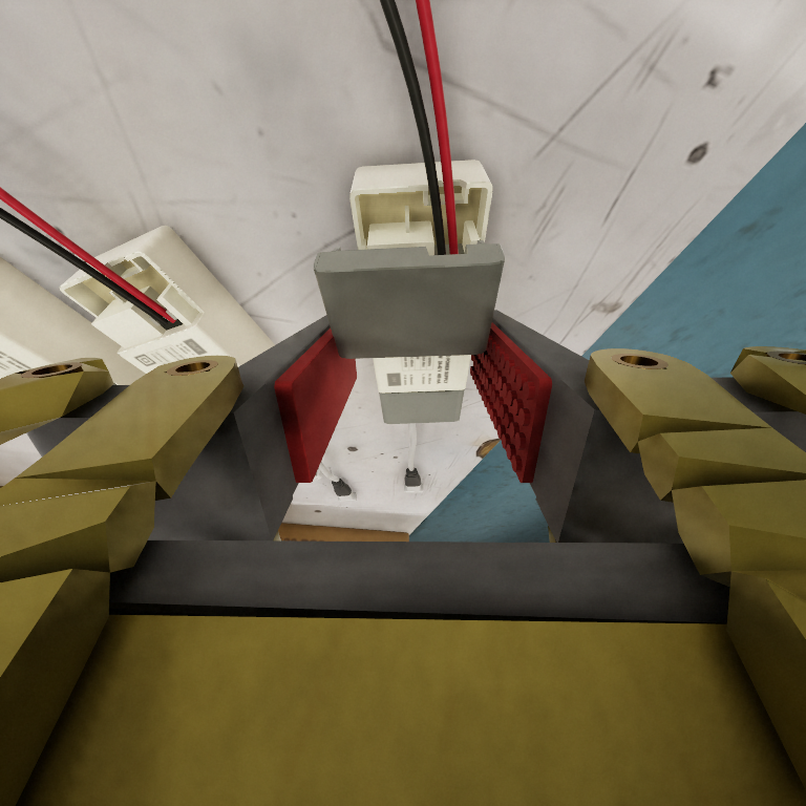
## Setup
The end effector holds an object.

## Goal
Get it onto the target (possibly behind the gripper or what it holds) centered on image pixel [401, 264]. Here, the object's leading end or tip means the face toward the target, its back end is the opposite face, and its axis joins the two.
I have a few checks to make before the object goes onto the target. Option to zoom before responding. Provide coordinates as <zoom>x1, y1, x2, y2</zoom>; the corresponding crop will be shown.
<zoom>300, 170, 520, 390</zoom>
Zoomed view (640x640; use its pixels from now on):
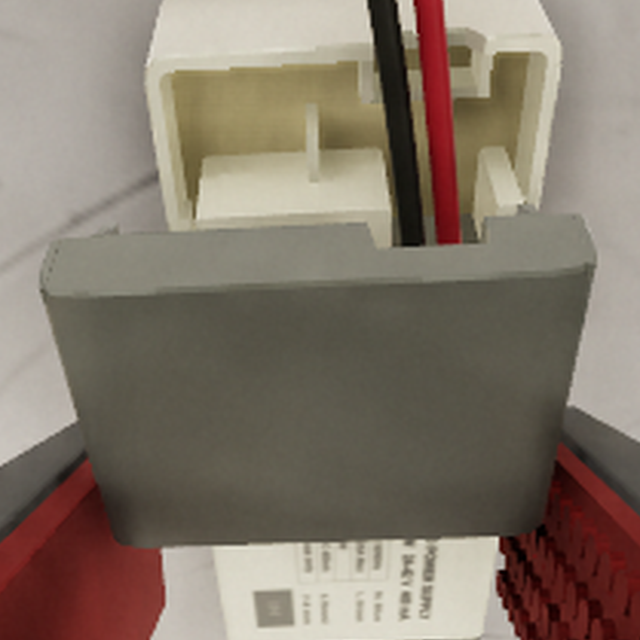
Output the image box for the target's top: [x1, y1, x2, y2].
[191, 205, 391, 333]
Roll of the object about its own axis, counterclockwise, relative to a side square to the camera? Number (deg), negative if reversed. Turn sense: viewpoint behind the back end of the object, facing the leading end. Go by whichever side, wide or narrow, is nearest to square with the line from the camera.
2
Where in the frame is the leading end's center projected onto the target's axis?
(296, 359)
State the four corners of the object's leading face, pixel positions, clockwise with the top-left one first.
(103, 218), (532, 197), (500, 419), (149, 432)
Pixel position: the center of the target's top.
(295, 273)
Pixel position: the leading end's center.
(319, 328)
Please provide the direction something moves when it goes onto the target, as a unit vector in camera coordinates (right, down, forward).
[-0.01, -0.79, 0.61]
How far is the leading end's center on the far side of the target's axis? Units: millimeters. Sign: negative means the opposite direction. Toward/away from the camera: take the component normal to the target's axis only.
-3
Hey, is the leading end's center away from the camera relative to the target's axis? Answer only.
No
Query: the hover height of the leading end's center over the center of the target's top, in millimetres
16 mm
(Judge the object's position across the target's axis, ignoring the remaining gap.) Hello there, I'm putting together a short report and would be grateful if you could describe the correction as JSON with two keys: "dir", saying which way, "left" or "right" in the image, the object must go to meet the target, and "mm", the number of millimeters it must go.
{"dir": "left", "mm": 2}
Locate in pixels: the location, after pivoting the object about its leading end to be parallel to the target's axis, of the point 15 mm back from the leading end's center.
(324, 429)
